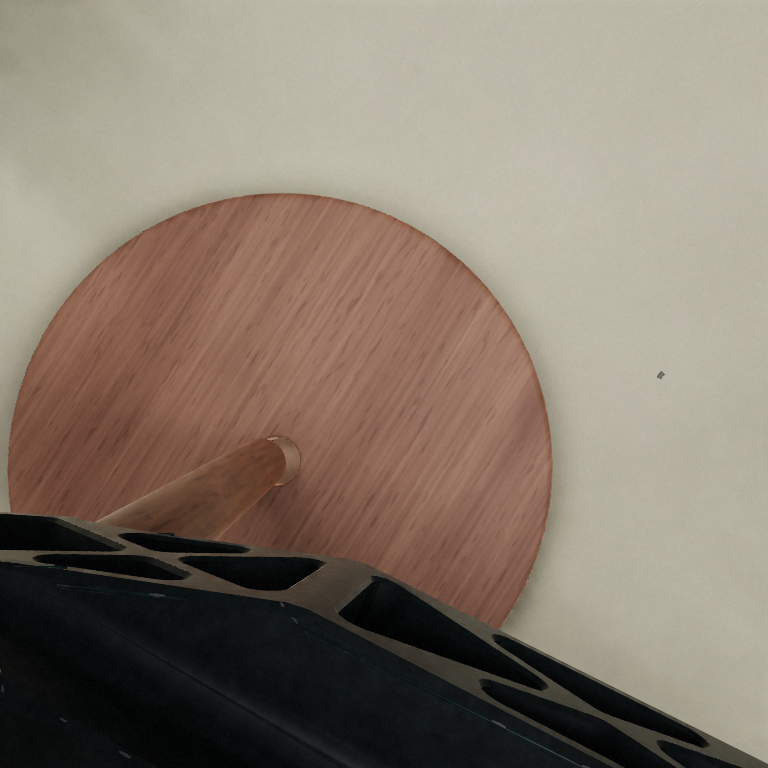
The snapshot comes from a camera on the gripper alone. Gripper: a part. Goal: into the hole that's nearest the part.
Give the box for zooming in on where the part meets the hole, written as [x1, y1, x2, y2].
[200, 390, 320, 510]
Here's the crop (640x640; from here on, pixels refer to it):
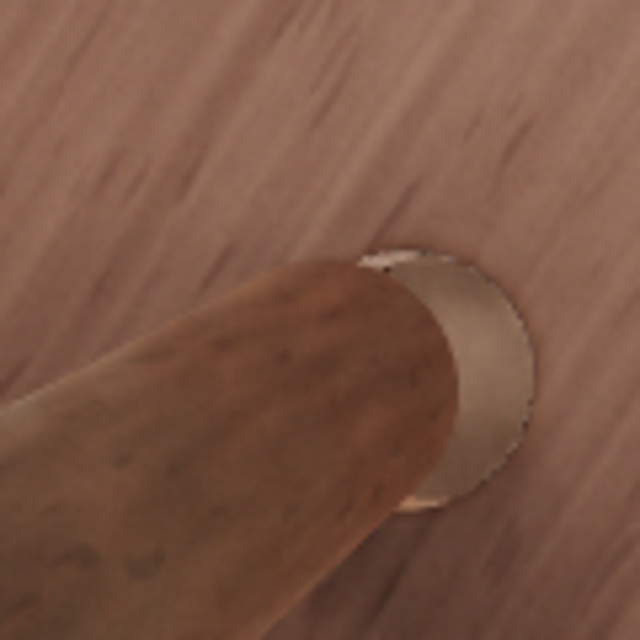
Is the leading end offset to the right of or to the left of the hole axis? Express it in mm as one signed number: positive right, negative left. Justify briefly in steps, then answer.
Leading end at (328, 389), hole at (402, 380)
Gap along the axis ≈ 20.1 mm
Pushed straight in, it lands at (404, 382)
Its miss has a component of 1.3 px right
Scale that way ≈ 20.12 px/mm
Offset = 1.3 / 20.12 = 0.1 mm
Answer: 0.1
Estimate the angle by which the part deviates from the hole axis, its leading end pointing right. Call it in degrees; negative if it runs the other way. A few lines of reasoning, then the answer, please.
Leading end at (328, 389)
50 mm back along its center line: (70, 576)
If it were straight, that would be at (53, 412)
The difference has a component of 17.6 px right
At about 29.27 px/mm, that's 17.6 / 29.27 = 0.6 mm
Its back end leans asin(0.6 / 50) = 1° that way, so its leading end points left
Answer: -1
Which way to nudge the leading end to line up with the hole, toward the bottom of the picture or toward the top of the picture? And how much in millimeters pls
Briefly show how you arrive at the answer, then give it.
Leading end at (328, 389), hole at (402, 380)
Gap along the axis ≈ 20.1 mm
Pushed straight in, it lands at (404, 382)
Its miss has a component of 2.6 px toward the bottom of the picture
Scale that way ≈ 20.33 px/mm
Offset = 2.6 / 20.33 = 0.1 mm
Answer: up, 0.1 mm
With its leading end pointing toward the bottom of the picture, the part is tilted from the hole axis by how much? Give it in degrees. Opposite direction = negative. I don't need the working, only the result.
-6
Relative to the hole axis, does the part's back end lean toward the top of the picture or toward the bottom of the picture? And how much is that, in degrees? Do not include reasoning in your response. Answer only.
down, 6 deg
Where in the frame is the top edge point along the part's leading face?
(327, 255)
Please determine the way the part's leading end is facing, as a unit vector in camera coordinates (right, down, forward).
[0.03, -0.03, 1.00]
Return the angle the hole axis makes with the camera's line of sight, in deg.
10 deg
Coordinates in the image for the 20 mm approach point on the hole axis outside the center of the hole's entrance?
(327, 386)
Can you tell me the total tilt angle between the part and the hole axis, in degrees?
6 deg
